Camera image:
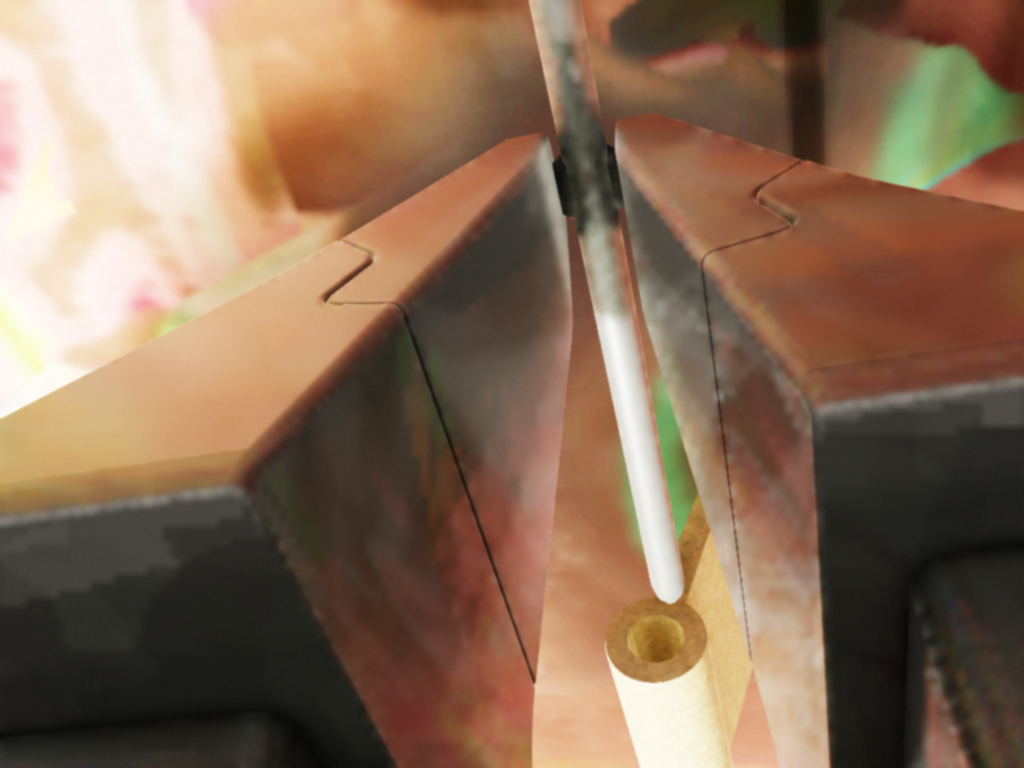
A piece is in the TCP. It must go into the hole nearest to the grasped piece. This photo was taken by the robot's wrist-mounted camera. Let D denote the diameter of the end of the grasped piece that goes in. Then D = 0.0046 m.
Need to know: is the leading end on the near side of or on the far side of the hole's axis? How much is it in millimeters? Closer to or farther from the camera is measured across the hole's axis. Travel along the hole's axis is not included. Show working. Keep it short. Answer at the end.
Leading end at [671, 598], hole at [655, 638]
Gap along the axis ≈ 11.3 mm
Pushed straight in, it lands at [681, 645]
Its miss has a component of 12.6 px to the near side
Scale that way ≈ 5.84 px/mm
Offset = 12.6 / 5.84 = 2.2 mm
Answer: 2.2 mm to the near side

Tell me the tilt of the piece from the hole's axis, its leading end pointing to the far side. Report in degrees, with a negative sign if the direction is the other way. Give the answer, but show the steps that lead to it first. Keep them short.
If it were straight, the piece would be seen about 37° from end-on
It's seen about 38° from end-on
Its tail end leans 38 - 37 = 1° to the far side, so its leading end points to the near side
Answer: -1

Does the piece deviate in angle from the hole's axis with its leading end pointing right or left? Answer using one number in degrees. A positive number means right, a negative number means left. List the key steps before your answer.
Leading end at [671, 598]
50 mm back along its center line: [616, 316]
If it were straight, that would be at [610, 322]
The difference has a component of 7.3 px right
At about 9.25 px/mm, that's 7.3 / 9.25 = 0.8 mm
Its tail end leans asin(0.8 / 50) = 1° that way, so its leading end points left
Answer: -1
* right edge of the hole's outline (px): [684, 632]
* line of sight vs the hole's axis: 35°
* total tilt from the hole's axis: 1°
